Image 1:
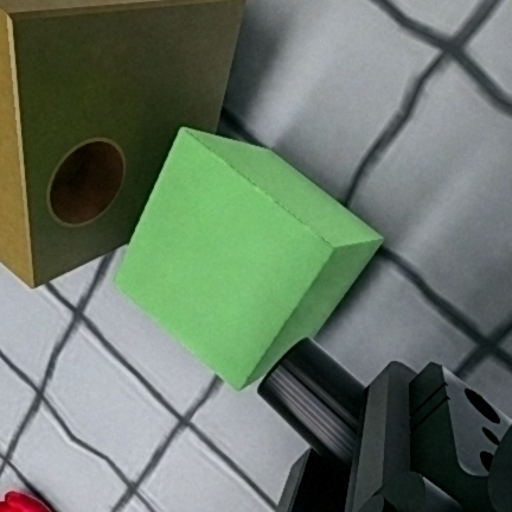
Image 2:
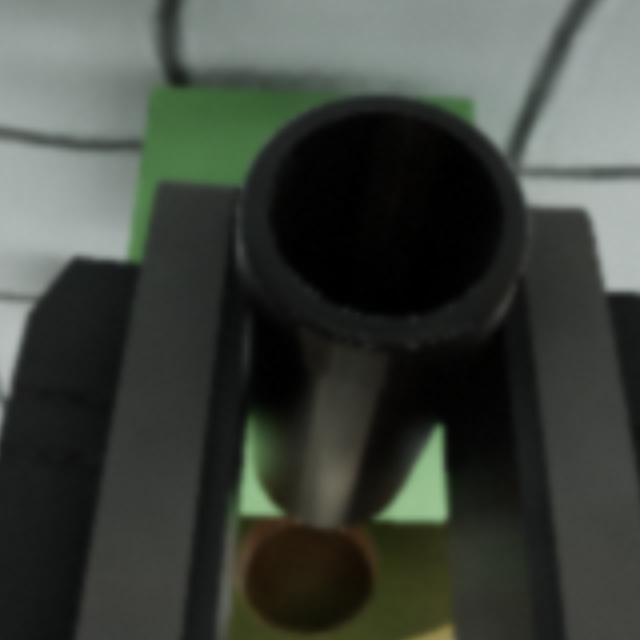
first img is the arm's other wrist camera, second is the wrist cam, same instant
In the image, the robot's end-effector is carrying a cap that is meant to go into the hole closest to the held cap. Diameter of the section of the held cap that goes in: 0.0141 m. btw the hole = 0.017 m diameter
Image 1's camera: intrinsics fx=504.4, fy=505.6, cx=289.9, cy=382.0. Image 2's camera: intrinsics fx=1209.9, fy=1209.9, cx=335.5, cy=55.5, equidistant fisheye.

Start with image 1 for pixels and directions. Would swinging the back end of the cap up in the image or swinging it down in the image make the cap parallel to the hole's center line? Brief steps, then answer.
Leading end at (281, 363)
10 mm back along its center line: (323, 402)
If it were straight, that would be at (325, 399)
The difference has a component of 3.6 px down in the image
At about 5.72 px/mm, that's 3.6 / 5.72 = 0.6 mm
Its back end leans asin(0.6 / 10) = 3° that way, so its leading end points up in the image
Answer: Up
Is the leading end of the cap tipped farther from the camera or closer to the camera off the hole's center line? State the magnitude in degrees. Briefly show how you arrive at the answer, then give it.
If it were straight, the cap would be seen about 80° from end-on
It's seen about 83° from end-on
Its back end leans 83 - 80 = 3° farther from the camera, so its leading end points closer to the camera
Answer: Closer, 3°
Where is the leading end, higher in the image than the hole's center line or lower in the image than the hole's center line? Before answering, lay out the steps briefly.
Leading end at (281, 363), hole at (88, 184)
Gap along the axis ≈ 49.9 mm
Pushed straight in, it lands at (81, 200)
Its miss has a component of 16.9 px down in the image
Scale that way ≈ 5.29 px/mm
Offset = 16.9 / 5.29 = 3.2 mm
Answer: Lower
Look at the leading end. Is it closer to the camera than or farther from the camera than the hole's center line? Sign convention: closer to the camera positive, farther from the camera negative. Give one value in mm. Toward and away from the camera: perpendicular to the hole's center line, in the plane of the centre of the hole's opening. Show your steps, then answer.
Image 1: leading end at (281, 363), hole at (88, 184)
Image 2: leading end at (331, 455), hole at (306, 568)
Let g be the gap along the axis, d the offset away from image 1's camera, and s the offset downward in image 1
s ≈ 3.2 mm
In image 1 it looks 40.6 mm out along the axis: 0.8 g + 0.6 d - 0.01 s = 40.6
In image 2 it looks 9.5 mm out along the axis: 0.21 g + 0.8 d - 0.57 s = 9.5
Solving: g = 50.0 mm, d = 1.0 mm
Answer: -1.0
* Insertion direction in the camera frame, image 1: [-0.77, -0.63, 0.13]
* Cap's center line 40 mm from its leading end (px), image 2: (379, 239)
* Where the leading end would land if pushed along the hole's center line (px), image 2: (333, 572)
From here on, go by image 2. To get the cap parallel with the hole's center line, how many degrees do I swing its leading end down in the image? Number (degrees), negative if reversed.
0
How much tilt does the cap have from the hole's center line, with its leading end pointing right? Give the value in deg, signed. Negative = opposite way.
-4
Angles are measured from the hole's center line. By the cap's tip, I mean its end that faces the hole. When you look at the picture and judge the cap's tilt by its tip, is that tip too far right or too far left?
The tip is too far left.
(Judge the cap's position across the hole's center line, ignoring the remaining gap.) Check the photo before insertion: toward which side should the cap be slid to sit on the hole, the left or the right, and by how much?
The left, 3.3 mm
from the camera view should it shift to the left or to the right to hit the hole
to the left
